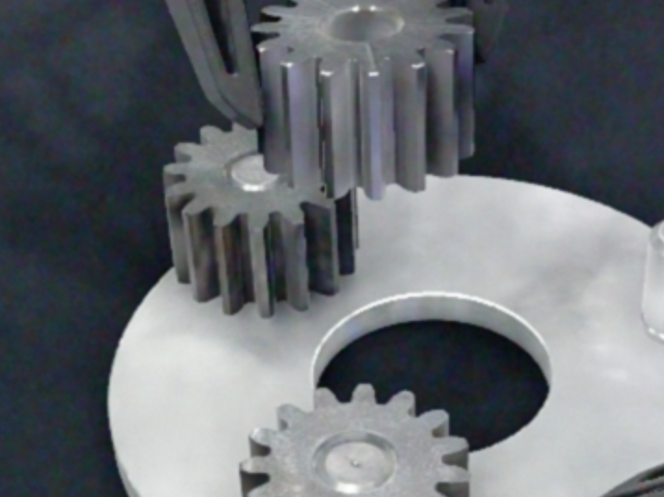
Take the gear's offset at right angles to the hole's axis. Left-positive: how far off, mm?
12.5 mm
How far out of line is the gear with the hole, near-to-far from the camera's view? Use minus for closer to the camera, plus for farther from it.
+10.8 mm
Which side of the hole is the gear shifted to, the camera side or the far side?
The far side, 10.8 mm.
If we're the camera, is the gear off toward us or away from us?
away from us
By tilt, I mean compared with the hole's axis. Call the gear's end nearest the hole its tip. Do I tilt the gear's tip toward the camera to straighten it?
No.
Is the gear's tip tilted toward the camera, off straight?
Yes.
